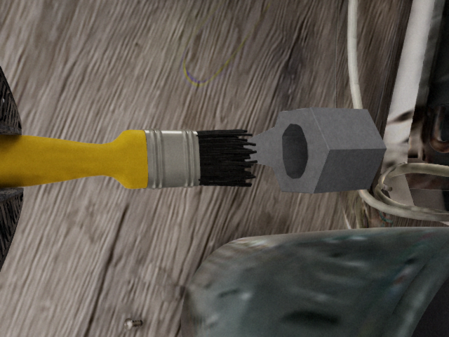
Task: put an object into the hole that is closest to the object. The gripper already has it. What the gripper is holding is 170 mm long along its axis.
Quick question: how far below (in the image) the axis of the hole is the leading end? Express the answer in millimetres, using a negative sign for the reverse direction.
2.7
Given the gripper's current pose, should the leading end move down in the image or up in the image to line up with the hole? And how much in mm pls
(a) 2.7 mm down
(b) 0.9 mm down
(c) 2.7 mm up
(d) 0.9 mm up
c
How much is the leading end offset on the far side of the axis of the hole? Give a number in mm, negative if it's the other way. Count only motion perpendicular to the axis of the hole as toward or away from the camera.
0.4
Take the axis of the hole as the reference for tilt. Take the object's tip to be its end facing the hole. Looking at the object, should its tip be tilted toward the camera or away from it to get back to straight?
toward
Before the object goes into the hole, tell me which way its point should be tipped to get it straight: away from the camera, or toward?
Toward
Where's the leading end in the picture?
[248, 157]
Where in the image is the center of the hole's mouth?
[294, 151]
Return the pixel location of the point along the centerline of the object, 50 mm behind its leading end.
[157, 158]
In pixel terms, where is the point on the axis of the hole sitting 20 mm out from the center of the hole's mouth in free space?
[264, 151]
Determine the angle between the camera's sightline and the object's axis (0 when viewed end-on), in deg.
53°
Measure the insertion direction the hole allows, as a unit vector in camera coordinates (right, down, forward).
[0.84, -0.04, 0.53]
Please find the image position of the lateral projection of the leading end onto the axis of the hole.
[248, 152]
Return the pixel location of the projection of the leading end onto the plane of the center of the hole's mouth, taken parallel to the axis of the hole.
[294, 156]
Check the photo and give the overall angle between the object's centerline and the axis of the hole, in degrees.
2°
